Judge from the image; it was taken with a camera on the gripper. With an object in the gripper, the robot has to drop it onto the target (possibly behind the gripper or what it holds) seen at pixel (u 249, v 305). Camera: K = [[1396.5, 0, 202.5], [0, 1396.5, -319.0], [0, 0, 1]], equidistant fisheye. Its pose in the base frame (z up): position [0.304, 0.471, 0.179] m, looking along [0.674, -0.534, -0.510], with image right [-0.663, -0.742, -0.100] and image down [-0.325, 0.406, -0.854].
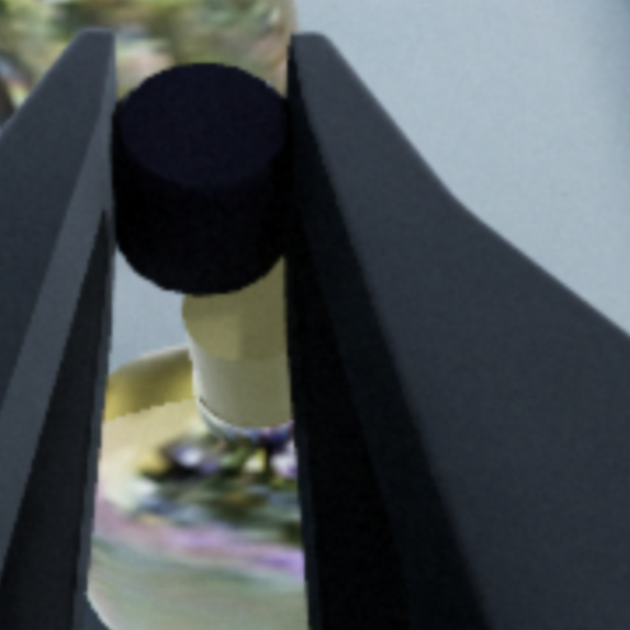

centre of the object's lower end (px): (202, 228)
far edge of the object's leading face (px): (192, 161)
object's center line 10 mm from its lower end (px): (203, 154)
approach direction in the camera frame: [0.10, 0.85, 0.51]
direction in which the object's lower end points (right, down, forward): [-0.01, 0.86, 0.51]
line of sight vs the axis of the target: 34°
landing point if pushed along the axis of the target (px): (206, 253)
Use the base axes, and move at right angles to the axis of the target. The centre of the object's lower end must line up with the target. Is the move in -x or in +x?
-x
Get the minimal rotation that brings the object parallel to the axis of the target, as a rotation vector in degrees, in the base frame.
[-5, 4, 0]
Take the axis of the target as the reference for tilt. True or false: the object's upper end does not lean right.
false
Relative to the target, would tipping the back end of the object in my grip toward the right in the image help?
No
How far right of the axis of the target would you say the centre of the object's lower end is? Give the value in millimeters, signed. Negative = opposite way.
-2.9
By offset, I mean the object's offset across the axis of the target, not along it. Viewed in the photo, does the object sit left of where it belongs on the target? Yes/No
Yes
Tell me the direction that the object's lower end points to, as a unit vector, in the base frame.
[0.07, 0.09, -0.99]
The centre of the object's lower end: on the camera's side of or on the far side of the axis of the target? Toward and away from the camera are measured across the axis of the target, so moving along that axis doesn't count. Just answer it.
far side
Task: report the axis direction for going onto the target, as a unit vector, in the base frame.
[0.00, 0.00, -1.00]
